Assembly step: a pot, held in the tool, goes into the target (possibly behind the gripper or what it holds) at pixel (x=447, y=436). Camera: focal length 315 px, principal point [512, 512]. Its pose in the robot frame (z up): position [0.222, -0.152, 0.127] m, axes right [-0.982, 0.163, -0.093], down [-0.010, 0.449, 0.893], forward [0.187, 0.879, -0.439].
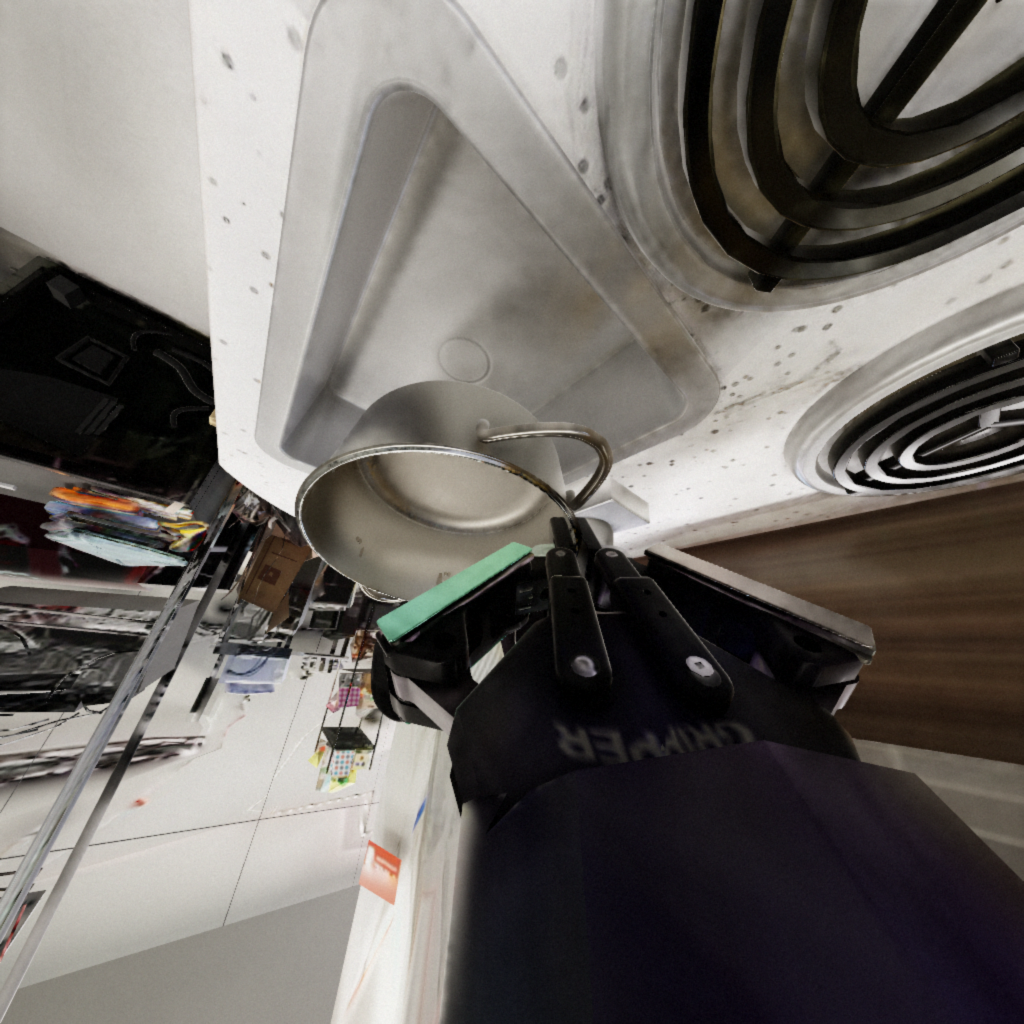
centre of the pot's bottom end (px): [460, 466]
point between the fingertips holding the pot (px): [567, 533]
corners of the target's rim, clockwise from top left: [389, 40], [697, 411], [460, 525], [276, 454]
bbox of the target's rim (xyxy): [276, 40, 697, 525]
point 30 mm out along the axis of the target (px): [438, 477]
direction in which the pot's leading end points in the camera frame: [0.02, -0.77, 0.64]
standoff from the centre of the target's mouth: 18 mm
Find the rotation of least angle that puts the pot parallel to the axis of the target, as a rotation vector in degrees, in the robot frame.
[-13, 6, 0]
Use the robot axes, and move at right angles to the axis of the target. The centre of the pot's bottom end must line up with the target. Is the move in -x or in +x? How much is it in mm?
+x, 9 mm
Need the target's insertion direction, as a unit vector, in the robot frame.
[0.00, 0.00, -1.00]
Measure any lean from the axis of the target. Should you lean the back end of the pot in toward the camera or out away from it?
away
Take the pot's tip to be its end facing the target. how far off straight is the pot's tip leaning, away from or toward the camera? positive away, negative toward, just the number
+14°
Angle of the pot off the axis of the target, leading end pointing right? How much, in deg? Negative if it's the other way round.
0
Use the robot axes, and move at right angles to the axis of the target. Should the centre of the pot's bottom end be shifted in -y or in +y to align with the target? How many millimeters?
-y, 7 mm
